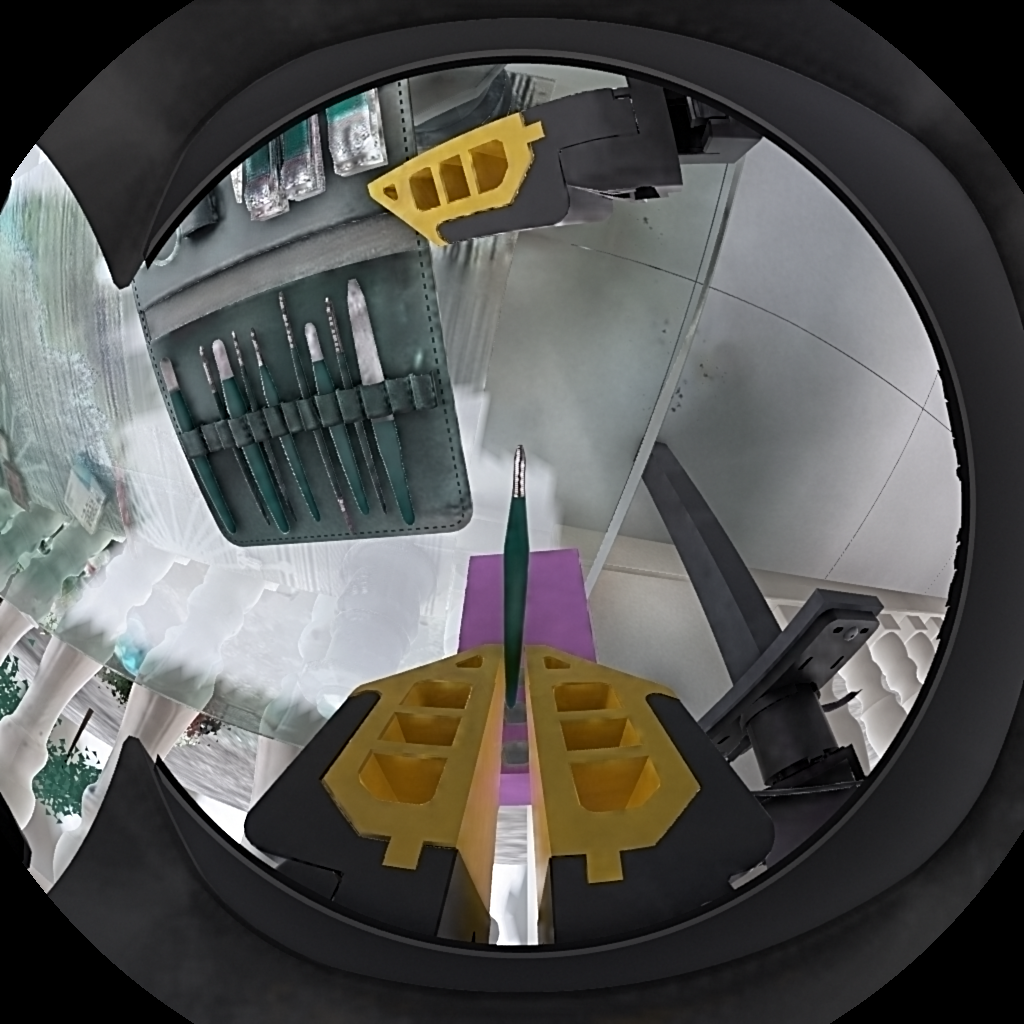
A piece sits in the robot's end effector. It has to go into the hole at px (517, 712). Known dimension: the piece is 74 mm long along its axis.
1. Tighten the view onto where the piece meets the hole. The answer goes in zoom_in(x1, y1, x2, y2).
zoom_in(440, 620, 610, 790)
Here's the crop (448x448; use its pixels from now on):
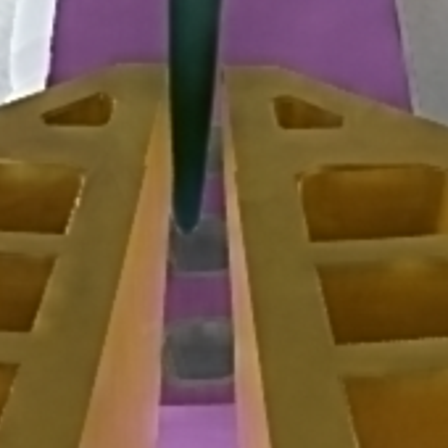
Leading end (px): [186, 229]
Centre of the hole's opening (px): [203, 245]
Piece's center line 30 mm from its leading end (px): [194, 37]
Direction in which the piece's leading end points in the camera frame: [-0.03, 0.86, 0.50]
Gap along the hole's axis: 16.0 mm
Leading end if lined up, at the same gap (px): [189, 176]
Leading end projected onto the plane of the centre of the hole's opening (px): [200, 293]

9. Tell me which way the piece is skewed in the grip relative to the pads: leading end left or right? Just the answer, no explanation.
Left

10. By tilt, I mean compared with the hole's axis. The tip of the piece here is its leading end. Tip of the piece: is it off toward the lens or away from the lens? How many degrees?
Toward the lens, 3°

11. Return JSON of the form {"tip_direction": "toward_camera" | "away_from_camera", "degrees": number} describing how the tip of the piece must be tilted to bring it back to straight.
{"tip_direction": "away_from_camera", "degrees": 3}

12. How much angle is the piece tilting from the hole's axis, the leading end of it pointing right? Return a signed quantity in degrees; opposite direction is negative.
-8

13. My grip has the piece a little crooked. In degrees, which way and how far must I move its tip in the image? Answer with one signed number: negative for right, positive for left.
-8°

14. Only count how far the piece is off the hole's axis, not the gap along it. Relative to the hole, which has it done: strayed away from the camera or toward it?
toward

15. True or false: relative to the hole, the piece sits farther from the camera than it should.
False
